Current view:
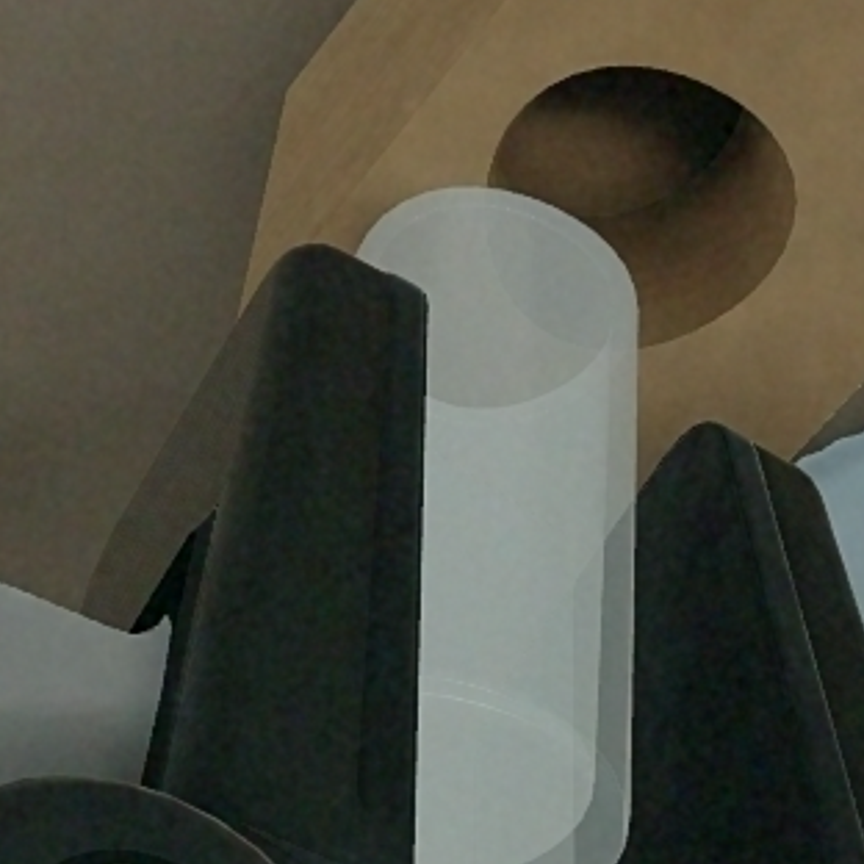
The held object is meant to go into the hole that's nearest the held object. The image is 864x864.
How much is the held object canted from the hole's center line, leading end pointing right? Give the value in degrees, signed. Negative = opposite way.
6

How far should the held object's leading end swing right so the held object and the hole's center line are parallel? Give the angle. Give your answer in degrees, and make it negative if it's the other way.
-6

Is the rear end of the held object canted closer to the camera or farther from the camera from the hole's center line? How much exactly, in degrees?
Farther, 6°

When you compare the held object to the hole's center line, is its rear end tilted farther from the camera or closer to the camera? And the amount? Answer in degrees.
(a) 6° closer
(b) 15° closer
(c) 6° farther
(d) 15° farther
c

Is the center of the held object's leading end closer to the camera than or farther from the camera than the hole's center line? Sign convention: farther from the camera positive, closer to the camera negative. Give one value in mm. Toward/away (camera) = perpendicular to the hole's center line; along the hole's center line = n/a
2

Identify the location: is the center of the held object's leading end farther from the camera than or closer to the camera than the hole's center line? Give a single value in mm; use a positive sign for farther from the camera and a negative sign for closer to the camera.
2

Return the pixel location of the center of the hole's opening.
(635, 211)

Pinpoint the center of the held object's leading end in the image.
(488, 309)

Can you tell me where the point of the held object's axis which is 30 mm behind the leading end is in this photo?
(441, 738)

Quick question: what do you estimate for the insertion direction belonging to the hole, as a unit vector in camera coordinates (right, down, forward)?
[-0.04, -0.38, 0.92]

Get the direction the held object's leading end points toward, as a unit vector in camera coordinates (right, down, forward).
[0.05, -0.48, 0.87]

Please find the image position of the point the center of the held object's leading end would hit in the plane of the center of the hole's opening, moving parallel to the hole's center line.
(486, 273)
